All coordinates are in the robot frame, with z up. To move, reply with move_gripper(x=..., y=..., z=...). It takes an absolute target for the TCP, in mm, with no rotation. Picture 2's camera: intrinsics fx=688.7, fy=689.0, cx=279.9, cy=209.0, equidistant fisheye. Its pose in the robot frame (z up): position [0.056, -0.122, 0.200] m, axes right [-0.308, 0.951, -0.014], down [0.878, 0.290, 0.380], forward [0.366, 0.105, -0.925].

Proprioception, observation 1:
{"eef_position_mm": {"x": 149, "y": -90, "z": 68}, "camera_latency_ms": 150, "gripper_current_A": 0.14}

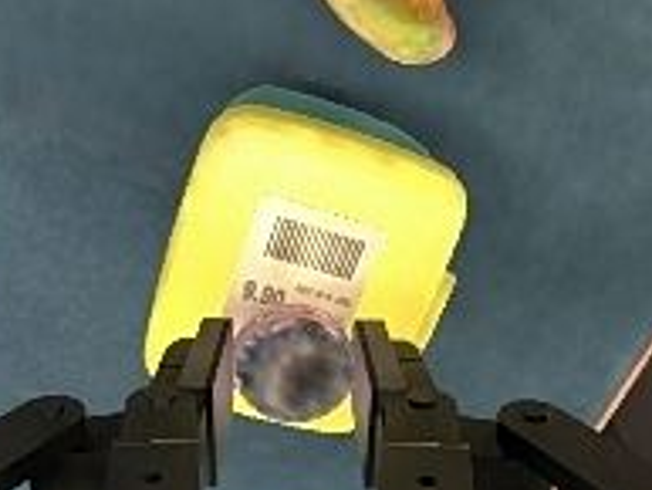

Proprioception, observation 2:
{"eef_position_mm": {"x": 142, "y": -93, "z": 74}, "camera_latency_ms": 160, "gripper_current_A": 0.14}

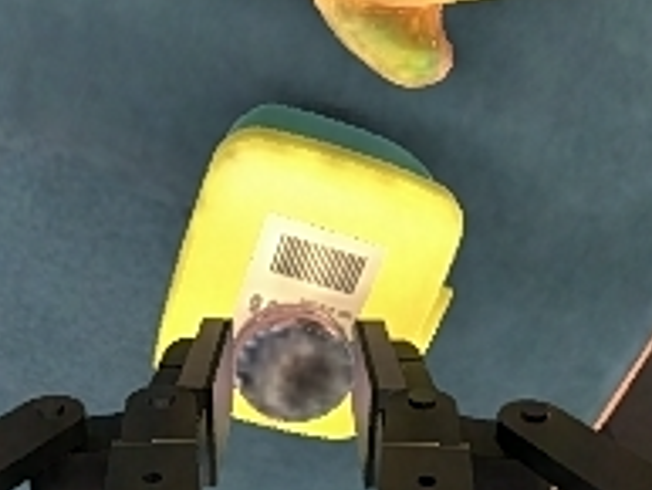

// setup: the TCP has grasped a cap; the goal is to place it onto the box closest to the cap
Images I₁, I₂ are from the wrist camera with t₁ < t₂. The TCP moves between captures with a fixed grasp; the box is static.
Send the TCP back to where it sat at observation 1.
move_gripper(x=149, y=-90, z=68)
